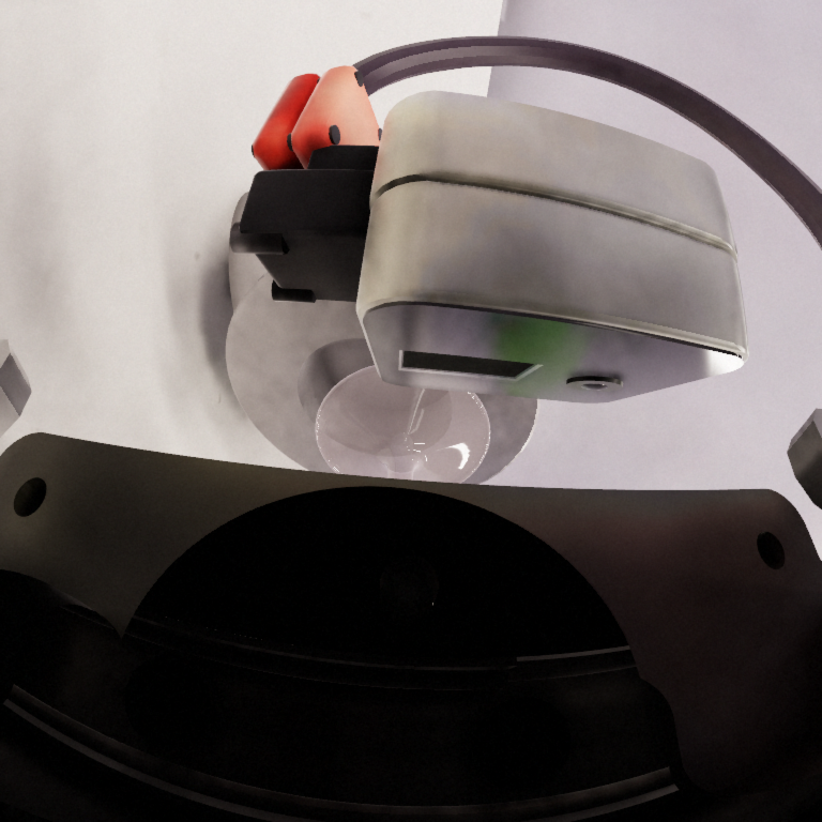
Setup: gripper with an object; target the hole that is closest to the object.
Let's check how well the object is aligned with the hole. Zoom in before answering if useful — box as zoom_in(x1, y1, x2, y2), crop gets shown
zoom_in(280, 180, 650, 550)
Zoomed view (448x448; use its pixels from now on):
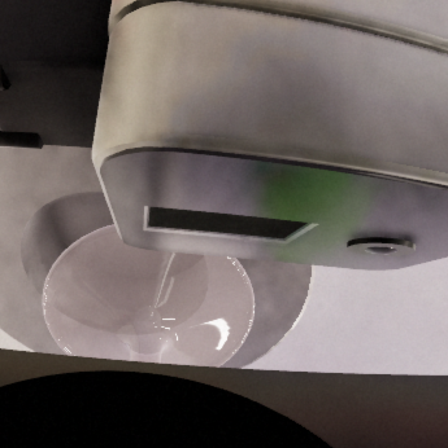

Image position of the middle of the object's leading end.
(148, 309)

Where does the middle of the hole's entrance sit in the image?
(111, 272)

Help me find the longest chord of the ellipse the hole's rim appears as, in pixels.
194 px

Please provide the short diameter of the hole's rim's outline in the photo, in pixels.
135 px

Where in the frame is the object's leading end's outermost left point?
(44, 286)

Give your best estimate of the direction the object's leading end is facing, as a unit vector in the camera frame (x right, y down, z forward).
[0.02, -0.60, 0.80]

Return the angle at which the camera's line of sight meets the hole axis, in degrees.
46.3°

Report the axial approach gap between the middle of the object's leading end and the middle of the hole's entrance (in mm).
19 mm

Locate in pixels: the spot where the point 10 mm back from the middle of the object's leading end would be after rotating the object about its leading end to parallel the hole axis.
(142, 332)

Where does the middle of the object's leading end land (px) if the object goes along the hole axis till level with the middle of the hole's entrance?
(157, 271)

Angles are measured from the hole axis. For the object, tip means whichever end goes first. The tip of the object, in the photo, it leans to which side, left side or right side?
left

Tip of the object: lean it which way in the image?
Right

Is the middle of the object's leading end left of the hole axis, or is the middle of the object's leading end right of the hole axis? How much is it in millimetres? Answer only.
Right, 16 mm

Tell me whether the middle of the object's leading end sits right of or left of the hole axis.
Right

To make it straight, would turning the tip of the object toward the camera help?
Yes

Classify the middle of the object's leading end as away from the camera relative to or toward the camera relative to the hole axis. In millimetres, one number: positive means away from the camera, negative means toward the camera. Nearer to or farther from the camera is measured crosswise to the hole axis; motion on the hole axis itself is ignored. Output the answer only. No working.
-8

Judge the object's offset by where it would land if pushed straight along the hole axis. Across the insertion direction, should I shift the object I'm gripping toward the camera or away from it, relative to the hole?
I should shift it away from the camera.

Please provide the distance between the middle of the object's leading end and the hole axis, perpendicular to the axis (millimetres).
18 mm
